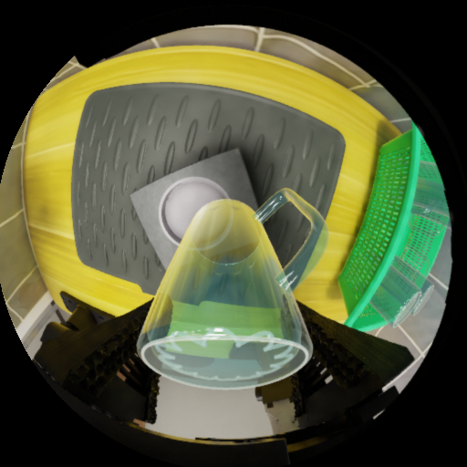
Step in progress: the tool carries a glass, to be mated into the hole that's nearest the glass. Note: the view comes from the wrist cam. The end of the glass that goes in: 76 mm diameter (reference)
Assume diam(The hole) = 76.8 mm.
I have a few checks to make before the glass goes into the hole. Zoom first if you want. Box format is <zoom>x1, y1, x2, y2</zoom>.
<zoom>70, 177, 360, 467</zoom>
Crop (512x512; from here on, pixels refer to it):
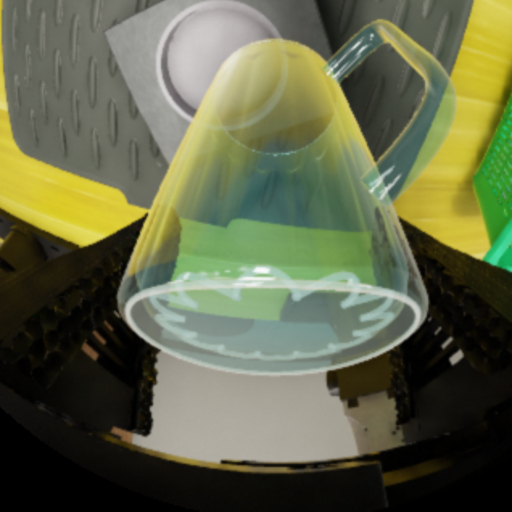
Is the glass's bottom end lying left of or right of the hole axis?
Right
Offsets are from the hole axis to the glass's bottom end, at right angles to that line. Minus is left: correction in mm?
-37.4 mm
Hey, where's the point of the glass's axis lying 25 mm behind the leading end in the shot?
(274, 122)
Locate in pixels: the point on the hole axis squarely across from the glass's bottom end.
(216, 73)
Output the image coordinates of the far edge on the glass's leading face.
(259, 153)
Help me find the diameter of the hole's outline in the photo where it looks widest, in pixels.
123
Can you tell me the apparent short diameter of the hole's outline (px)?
118
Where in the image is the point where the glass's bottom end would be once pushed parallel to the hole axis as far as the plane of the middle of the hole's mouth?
(275, 96)
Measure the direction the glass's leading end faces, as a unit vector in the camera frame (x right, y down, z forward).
[-0.03, -0.41, 0.91]
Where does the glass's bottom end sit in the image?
(275, 102)
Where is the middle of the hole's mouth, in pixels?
(219, 68)
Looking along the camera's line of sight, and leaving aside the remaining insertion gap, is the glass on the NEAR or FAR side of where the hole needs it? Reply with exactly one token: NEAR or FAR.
FAR
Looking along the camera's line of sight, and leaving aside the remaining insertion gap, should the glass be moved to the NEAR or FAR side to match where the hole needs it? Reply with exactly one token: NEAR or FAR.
NEAR
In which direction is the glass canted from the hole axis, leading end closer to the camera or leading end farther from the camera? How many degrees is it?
4° closer
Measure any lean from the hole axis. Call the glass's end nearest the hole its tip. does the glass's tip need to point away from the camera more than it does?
yes
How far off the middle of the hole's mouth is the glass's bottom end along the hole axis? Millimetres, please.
Unclear from this far: roughly 4 to 23 mm. A closer look would settle it.
